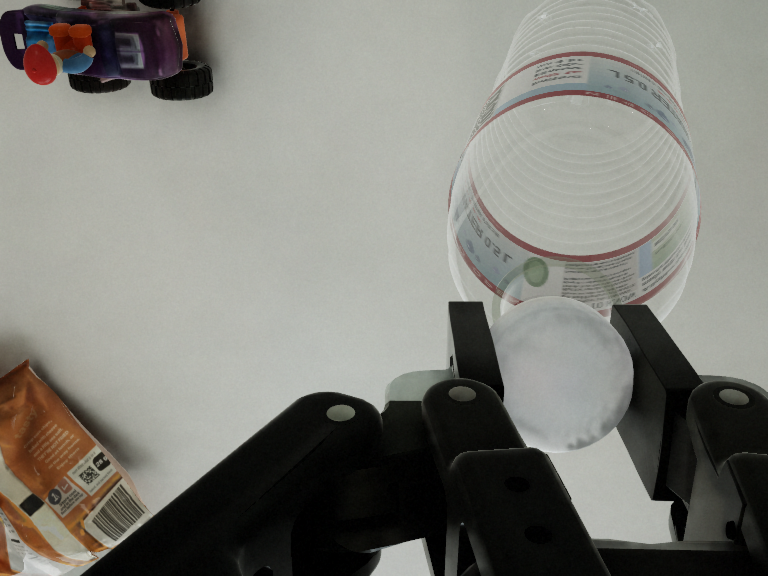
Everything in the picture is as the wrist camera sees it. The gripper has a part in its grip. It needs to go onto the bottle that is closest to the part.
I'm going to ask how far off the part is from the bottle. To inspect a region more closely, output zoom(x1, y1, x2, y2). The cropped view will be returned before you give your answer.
zoom(470, 270, 690, 490)
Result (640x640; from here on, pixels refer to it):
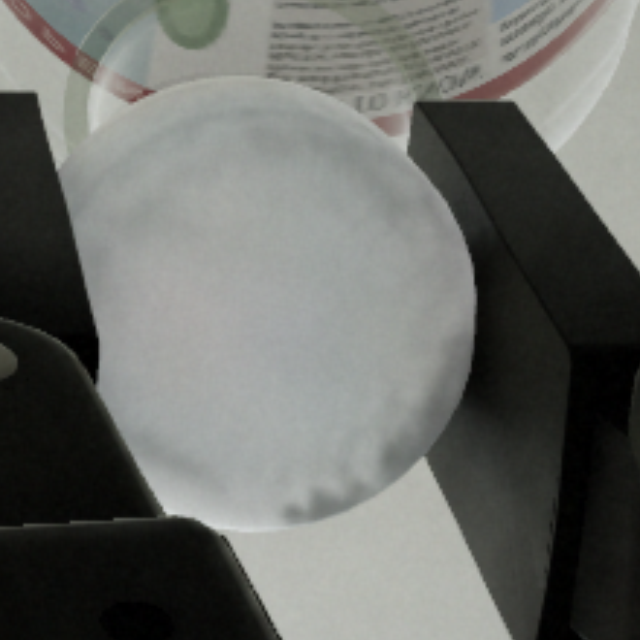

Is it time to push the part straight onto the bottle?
No. Tilt the part's tail end 12.3° left and 22.8° to the far side, pivoting on its leading end. Then slide it straight on.
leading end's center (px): (231, 282)
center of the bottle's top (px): (236, 208)
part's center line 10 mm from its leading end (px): (259, 324)
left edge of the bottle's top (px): (75, 178)
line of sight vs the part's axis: 18.3°
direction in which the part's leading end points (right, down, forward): [0.02, -0.17, 0.98]
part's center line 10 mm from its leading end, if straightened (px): (215, 373)
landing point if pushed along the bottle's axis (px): (243, 214)
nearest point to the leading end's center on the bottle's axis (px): (223, 275)
